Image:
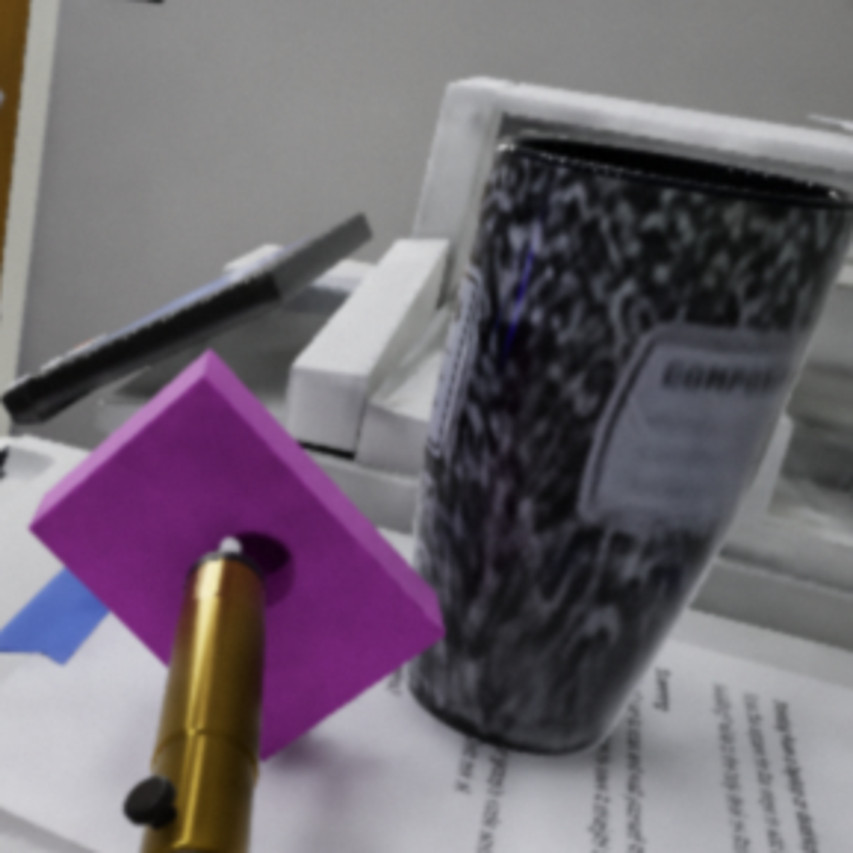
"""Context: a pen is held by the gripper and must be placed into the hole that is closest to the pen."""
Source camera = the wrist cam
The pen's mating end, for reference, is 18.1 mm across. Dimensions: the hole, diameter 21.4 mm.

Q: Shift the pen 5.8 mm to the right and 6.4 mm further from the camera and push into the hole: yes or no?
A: No. Swing the pen's back end 3° nearer to the camera, pivoting on its leading end. Then make that move, and push it straight in.
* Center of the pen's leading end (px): (230, 546)
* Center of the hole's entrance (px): (252, 571)
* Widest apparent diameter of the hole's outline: 87 px
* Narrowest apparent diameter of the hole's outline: 78 px
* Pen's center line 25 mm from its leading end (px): (224, 596)
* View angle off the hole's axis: 25°
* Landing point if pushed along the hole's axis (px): (230, 546)
